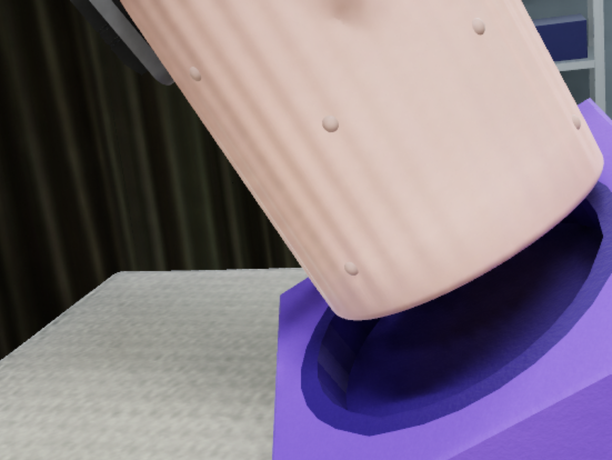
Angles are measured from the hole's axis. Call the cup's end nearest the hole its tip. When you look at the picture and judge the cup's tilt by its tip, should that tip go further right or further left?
The tip should go further right.

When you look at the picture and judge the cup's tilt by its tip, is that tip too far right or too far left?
The tip is too far left.

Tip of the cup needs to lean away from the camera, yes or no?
Yes

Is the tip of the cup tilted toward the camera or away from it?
toward

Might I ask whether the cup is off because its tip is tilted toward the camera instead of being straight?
Yes

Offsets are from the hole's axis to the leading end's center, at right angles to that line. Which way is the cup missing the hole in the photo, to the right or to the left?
It's missing it to the right.

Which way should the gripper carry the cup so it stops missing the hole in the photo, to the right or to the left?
It should carry it to the left.

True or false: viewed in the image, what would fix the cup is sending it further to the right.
False

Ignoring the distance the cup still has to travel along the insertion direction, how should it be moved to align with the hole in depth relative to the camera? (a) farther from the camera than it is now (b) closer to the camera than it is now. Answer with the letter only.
b
